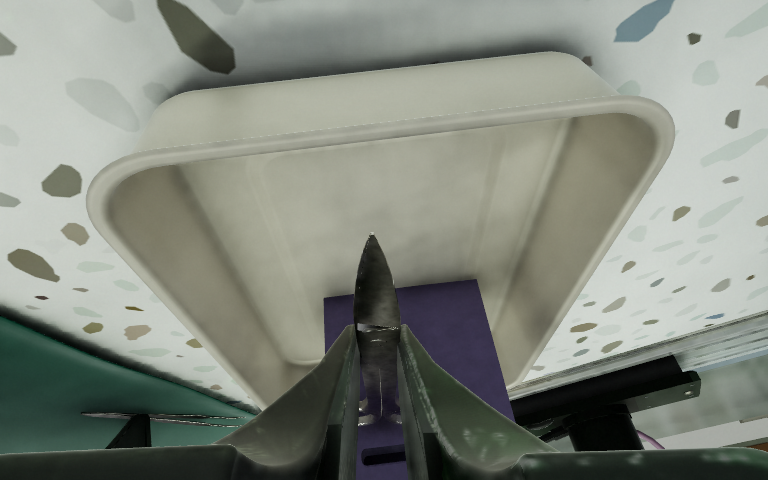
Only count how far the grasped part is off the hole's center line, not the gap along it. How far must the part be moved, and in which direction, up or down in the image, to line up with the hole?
10.8 mm down

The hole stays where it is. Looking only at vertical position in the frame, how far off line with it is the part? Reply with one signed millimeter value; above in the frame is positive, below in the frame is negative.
+10.8 mm

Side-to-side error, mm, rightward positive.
-19.3 mm

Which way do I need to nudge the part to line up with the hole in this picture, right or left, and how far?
Right, 19.3 mm

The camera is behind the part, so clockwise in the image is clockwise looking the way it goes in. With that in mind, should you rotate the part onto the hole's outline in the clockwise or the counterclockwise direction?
Rotate it in the counterclockwise direction.
